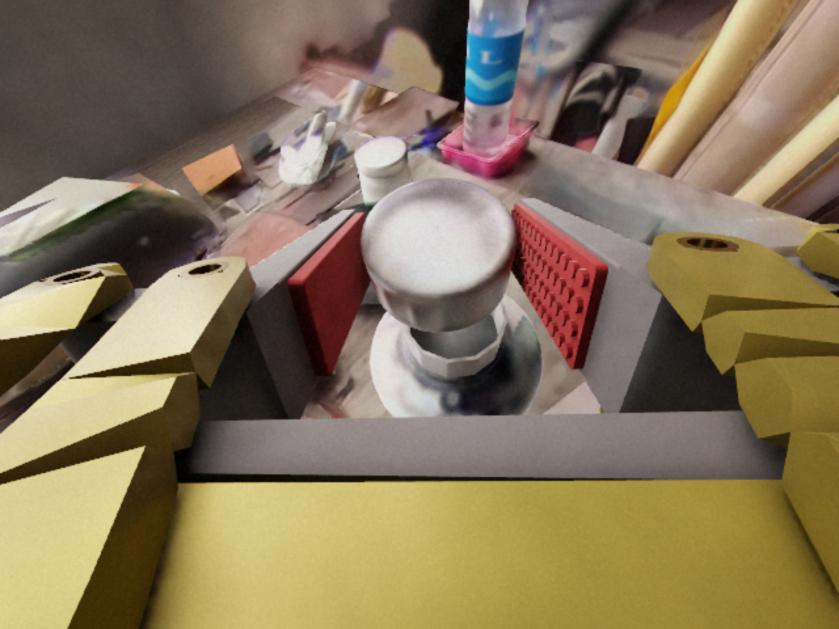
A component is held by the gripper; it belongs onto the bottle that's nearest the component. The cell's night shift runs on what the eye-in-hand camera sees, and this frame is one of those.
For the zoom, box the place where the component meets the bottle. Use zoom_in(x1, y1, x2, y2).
zoom_in(300, 150, 550, 400)
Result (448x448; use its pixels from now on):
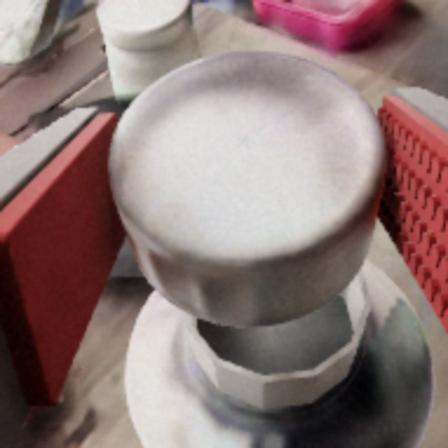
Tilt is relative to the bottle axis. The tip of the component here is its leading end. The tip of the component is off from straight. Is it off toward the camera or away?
away
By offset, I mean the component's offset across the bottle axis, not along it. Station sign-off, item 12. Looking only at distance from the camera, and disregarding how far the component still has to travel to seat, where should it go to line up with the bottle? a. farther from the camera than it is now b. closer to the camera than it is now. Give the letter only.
b
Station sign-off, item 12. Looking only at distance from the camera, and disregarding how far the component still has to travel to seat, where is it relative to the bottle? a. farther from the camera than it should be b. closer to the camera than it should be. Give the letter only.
a
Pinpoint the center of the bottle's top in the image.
(274, 294)
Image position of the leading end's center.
(249, 218)
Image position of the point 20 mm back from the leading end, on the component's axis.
(247, 150)
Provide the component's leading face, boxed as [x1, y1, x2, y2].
[131, 127, 372, 329]
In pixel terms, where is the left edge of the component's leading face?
(131, 221)
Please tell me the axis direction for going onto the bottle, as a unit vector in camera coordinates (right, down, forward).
[0.09, 0.52, 0.85]
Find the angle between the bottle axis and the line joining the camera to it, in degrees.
31°
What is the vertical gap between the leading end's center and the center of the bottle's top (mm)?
19.0 mm
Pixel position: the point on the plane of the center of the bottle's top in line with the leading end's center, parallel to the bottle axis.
(252, 271)
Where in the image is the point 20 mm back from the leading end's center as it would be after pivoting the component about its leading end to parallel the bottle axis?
(245, 143)
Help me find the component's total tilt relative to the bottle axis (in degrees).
5°
